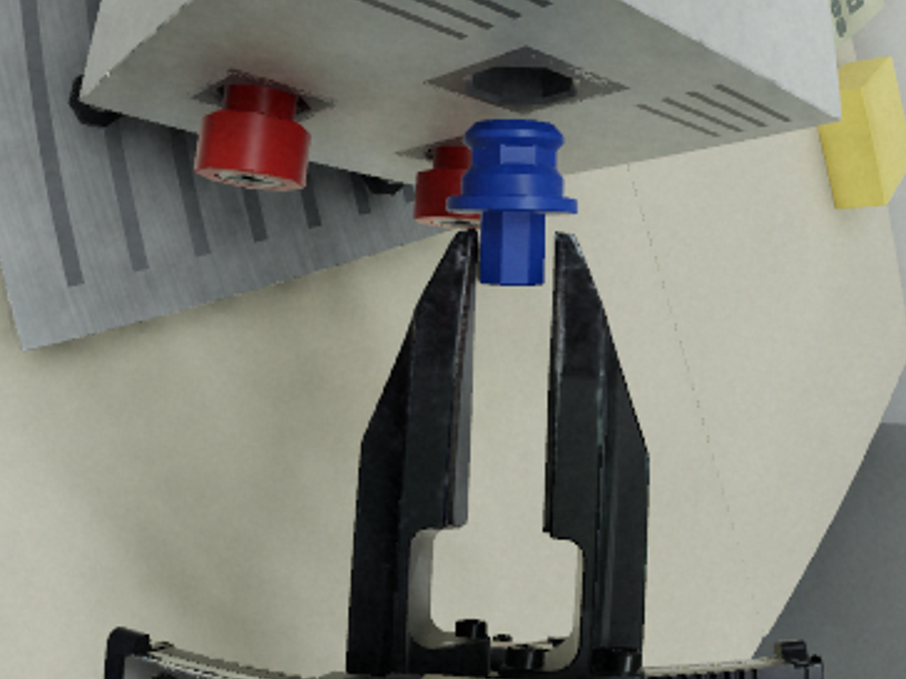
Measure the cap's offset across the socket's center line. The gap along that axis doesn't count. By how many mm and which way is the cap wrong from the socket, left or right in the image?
1 mm left

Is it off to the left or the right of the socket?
left

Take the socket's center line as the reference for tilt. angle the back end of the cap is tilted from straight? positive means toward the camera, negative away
-7°

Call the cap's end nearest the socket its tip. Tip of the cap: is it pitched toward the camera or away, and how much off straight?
Toward, 7°

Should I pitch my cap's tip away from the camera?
Yes.
